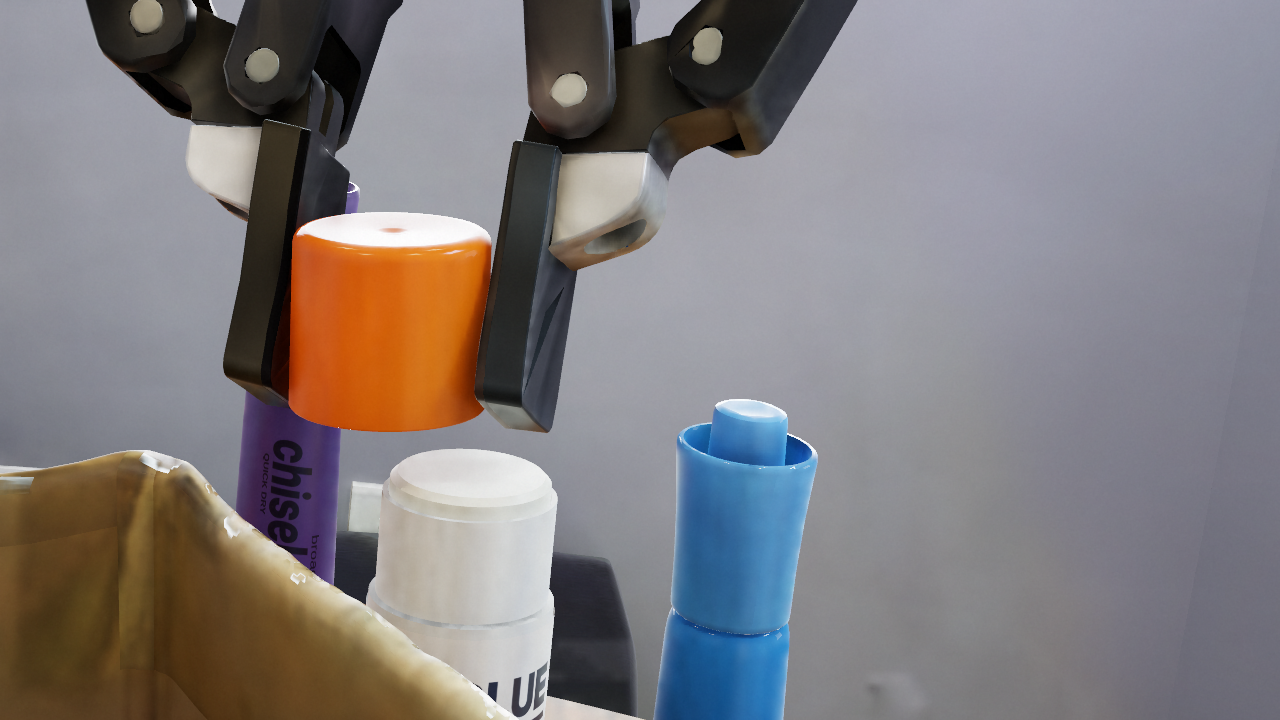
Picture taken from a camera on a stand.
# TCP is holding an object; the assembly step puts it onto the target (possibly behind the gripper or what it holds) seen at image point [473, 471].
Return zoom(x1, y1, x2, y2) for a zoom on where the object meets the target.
zoom(100, 100, 600, 600)
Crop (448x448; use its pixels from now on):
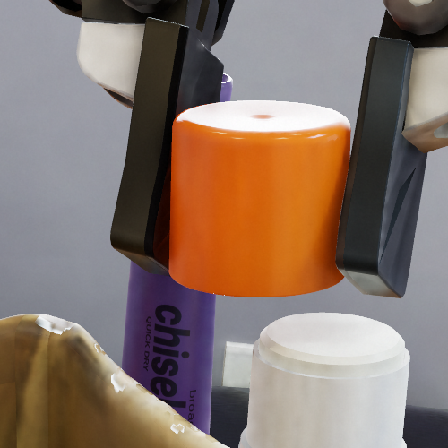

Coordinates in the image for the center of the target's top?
x=334, y=332

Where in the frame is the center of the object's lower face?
x=257, y=273

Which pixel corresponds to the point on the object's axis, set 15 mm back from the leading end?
x=258, y=180

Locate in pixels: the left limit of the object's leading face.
x=168, y=272

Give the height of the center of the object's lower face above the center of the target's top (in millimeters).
8.2

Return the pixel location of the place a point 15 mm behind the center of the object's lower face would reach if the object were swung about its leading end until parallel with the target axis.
x=263, y=181

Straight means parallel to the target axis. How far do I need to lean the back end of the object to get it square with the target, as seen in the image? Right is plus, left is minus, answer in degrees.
3°

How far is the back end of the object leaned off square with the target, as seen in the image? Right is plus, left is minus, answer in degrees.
-3°

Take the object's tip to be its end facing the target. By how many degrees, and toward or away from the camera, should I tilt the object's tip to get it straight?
2 degrees, away from the camera.

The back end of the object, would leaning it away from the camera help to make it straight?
No

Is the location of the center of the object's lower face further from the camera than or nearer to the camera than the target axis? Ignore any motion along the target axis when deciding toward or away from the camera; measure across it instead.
Further

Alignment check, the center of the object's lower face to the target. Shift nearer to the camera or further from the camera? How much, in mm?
2.2 mm nearer

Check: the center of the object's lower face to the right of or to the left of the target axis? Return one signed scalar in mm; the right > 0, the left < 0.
-12.5

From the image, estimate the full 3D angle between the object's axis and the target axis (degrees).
4
